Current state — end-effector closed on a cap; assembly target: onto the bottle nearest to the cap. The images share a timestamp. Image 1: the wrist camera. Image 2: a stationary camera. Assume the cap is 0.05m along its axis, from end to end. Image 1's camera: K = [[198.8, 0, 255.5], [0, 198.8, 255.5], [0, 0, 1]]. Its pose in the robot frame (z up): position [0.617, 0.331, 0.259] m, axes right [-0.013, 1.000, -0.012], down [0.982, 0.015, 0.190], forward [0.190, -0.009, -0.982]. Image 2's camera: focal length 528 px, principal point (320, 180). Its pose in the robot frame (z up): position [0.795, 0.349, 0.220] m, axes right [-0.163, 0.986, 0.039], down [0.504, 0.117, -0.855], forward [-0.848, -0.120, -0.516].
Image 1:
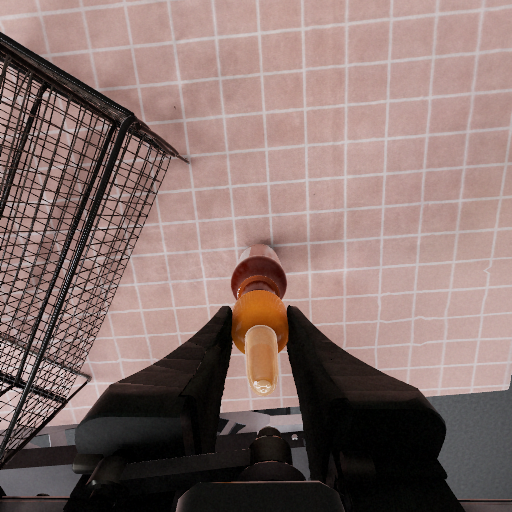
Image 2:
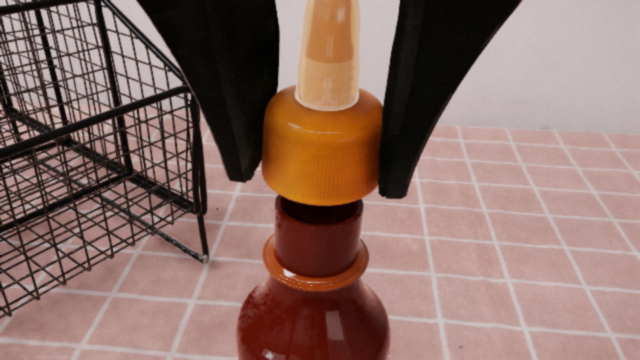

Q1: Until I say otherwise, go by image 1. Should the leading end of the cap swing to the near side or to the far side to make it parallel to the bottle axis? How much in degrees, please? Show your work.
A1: Leading end at (259, 314)
30 mm back along its center line: (260, 349)
If it were straight, that would be at (259, 346)
The difference has a component of 3.5 px to the far side
At about 1.98 px/mm, that's 3.5 / 1.98 = 1.8 mm
Its back end leans asin(1.8 / 30) = 3° that way, so its leading end points to the near side
=> 3° to the far side

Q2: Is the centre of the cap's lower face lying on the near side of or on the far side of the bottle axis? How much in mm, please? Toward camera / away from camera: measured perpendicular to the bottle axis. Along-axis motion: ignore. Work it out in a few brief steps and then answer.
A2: Image 1: leading end at (259, 314), bottle at (259, 307)
Image 2: leading end at (321, 170), bottle at (319, 201)
Let g be the gap along the axis, d the offset away from image 1's camera, and s the offset to the right in image 1
s ≈ 0.3 mm
In image 1 it looks 4.2 mm out along the axis: 0.43 g + 0.9 d = 4.2
In image 2 it looks 8.4 mm out along the axis: 0.83 g - 0.55 d - 0.06 s = 8.4
Solving: g = 10.1 mm, d = -0.1 mm
=> 0.1 mm to the near side
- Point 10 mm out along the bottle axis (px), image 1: (259, 314)
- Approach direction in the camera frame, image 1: [0.01, -0.19, 0.98]
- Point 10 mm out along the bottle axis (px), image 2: (320, 170)
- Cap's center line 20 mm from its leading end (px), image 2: (324, 103)
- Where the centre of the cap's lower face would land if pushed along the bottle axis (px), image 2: (320, 201)
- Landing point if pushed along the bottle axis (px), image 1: (259, 307)
